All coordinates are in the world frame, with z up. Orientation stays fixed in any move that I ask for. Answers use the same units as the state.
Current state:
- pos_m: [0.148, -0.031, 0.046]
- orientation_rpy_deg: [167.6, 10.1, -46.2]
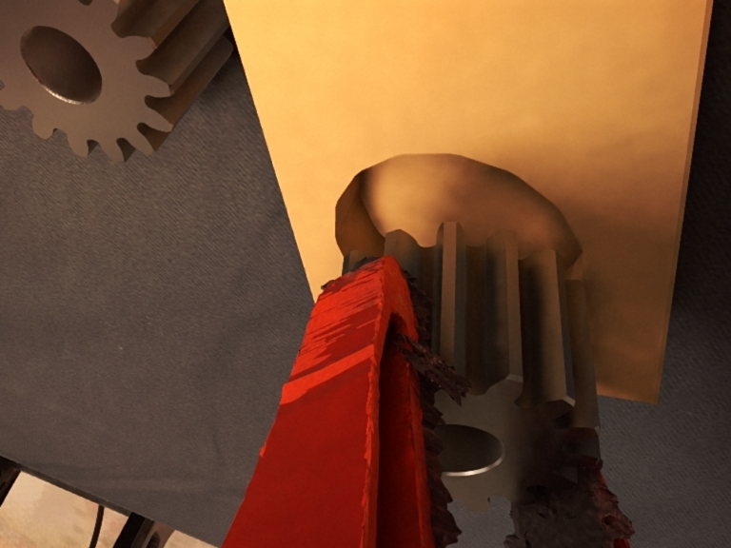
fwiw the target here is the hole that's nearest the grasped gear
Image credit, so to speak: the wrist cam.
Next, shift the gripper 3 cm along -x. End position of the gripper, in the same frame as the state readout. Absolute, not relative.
[0.118, -0.031, 0.046]
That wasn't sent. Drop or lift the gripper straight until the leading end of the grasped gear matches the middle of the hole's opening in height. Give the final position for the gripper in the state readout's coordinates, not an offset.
[0.148, -0.031, 0.035]
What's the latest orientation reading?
[167.6, 10.1, -46.2]
